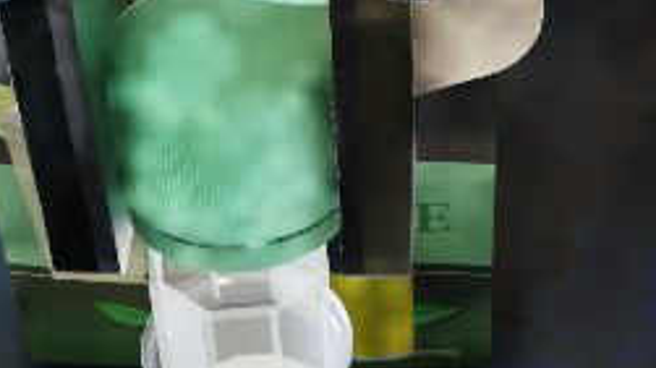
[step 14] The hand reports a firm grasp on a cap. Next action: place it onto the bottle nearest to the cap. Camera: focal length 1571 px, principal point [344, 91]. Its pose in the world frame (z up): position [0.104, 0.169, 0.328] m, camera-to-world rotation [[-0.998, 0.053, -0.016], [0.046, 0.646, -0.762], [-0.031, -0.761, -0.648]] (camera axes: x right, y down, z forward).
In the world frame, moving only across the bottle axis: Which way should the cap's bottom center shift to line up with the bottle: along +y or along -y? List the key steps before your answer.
Move right ≈ -1.2 mm, along [-1.00, -0.08, 0.00]
Move to the far side ≈ -2.8 mm, along [0.08, -1.00, 0.00]
y: -1.2 × -0.08 + -2.8 × -1.0 = 2.9 mm
So: +y

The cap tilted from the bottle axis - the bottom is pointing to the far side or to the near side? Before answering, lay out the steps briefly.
Bottom at [242, 192]
20 mm back along its center line: [227, 42]
If it were straight, that would be at [227, 48]
The difference has a component of 6.5 px to the far side
At about 6.21 px/mm, that's 6.5 / 6.21 = 1.0 mm
Its tail end leans asin(1.0 / 20) = 3° that way, so its bottom points to the near side
So: Near side

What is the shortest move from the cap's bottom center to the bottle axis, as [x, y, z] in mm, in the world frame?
[0.9, 2.9, 0.0]

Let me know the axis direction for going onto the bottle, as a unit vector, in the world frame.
[0.00, 0.00, -1.00]

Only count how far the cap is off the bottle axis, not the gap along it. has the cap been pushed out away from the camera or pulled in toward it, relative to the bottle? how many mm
pushed out away from the camera, 2.8 mm

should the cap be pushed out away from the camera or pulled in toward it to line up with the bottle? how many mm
pulled in toward the camera, 2.8 mm

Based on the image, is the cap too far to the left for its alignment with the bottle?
No

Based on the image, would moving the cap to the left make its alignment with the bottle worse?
No

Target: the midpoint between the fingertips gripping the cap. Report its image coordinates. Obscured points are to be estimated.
[245, 213]

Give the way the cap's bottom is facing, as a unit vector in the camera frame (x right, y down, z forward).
[0.03, 0.79, 0.61]

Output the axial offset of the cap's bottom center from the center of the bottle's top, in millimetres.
6.1

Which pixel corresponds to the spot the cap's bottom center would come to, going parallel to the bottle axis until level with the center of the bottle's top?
[246, 232]

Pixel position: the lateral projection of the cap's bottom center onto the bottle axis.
[233, 212]

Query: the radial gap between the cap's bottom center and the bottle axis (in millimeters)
3.0

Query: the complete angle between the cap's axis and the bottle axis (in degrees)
3
